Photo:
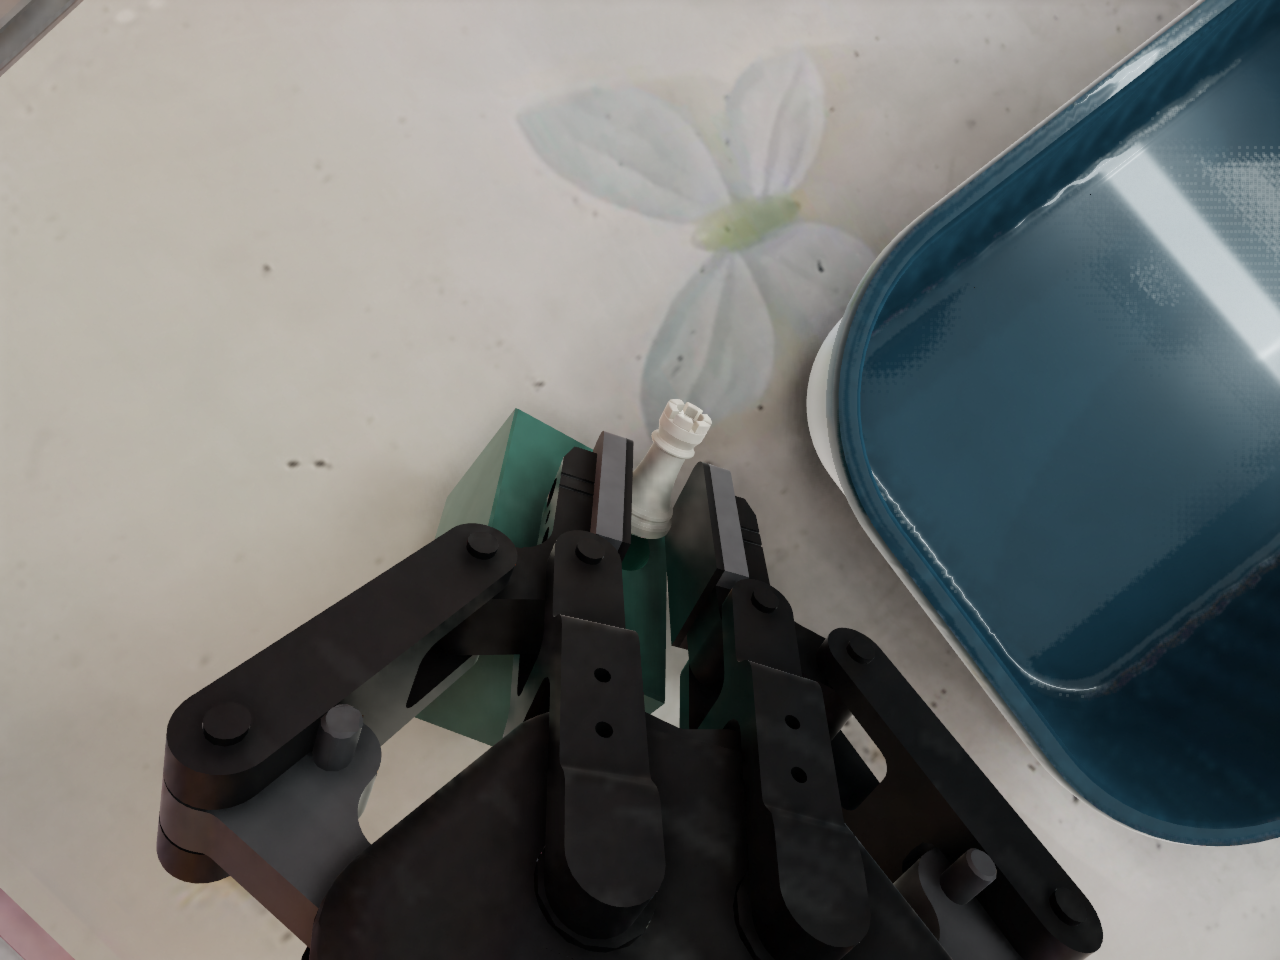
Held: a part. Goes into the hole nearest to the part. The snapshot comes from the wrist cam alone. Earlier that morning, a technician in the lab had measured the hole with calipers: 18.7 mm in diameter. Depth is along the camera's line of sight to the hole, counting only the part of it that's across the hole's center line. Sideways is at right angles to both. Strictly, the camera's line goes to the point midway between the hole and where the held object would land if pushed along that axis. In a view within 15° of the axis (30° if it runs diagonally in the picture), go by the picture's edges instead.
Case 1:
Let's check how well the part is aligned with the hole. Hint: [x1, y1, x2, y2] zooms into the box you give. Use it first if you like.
[520, 380, 780, 640]
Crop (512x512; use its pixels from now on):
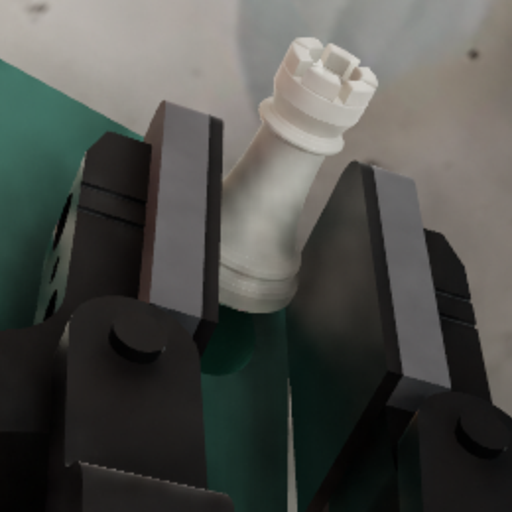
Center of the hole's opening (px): [189, 307]
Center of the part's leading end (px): [223, 268]
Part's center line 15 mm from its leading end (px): [279, 165]
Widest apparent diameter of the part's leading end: 149 px
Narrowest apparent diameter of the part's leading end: 70 px
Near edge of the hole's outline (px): [153, 343]
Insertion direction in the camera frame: [-0.58, 0.59, 0.56]
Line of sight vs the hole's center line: 52°
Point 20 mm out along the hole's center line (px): [291, 205]
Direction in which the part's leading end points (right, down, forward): [-0.43, 0.79, 0.44]
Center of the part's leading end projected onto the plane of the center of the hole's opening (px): [197, 294]

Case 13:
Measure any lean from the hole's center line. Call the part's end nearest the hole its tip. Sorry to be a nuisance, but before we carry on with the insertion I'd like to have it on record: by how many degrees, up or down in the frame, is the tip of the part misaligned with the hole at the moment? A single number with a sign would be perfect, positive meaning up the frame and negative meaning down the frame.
-14°

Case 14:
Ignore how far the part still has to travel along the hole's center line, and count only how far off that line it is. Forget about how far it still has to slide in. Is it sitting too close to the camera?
No

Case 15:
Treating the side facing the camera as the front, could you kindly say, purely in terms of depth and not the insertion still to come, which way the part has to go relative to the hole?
Toward the front
